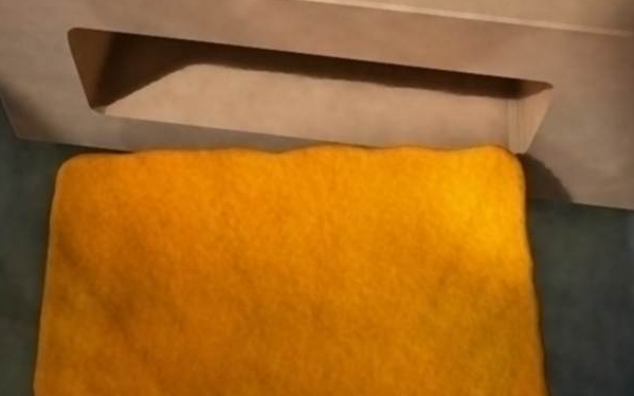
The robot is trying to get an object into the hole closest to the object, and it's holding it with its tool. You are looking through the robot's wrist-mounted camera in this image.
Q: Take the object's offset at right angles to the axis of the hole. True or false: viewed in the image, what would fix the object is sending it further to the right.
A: True

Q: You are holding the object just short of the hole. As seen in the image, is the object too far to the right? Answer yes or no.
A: No

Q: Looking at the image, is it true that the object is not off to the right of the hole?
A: Yes

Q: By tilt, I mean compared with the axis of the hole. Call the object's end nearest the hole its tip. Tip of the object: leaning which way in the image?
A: Left

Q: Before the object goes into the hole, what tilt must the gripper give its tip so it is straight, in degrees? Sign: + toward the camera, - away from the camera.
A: -11°

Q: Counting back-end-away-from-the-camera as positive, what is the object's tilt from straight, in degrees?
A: 11 degrees

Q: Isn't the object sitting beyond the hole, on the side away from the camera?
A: Yes

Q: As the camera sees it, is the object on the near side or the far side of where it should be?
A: the far side

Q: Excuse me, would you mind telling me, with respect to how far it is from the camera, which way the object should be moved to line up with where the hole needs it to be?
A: Nearer the camera
